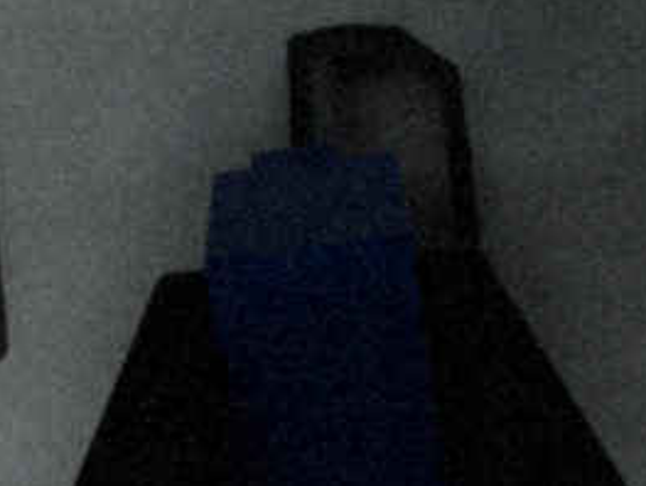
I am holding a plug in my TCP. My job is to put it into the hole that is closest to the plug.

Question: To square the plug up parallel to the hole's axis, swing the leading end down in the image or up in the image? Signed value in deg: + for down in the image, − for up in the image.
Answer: 13
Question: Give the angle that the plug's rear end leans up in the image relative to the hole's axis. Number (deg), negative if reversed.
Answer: -13
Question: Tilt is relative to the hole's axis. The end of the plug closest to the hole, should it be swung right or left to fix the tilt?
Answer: It should be swung right.
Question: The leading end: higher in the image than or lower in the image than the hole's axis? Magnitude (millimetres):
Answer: Lower, 5.4 mm
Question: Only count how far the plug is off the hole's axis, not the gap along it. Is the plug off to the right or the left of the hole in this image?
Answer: The left
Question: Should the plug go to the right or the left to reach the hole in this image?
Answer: The right
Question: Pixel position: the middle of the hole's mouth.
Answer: (379, 174)
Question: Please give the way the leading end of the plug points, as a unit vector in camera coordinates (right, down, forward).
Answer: [0.04, -0.23, 0.97]
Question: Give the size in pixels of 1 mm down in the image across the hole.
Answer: 13.2
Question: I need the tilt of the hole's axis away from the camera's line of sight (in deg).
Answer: 10 degrees
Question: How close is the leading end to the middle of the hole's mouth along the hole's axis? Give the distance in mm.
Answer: Hard to tell from nearly end-on: probably 0 to 10 mm. A side view would help.
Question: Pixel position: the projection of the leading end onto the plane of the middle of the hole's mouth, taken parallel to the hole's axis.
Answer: (331, 243)
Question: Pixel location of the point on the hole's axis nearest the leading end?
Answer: (371, 180)
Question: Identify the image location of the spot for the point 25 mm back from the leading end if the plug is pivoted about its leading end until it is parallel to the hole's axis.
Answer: (254, 309)
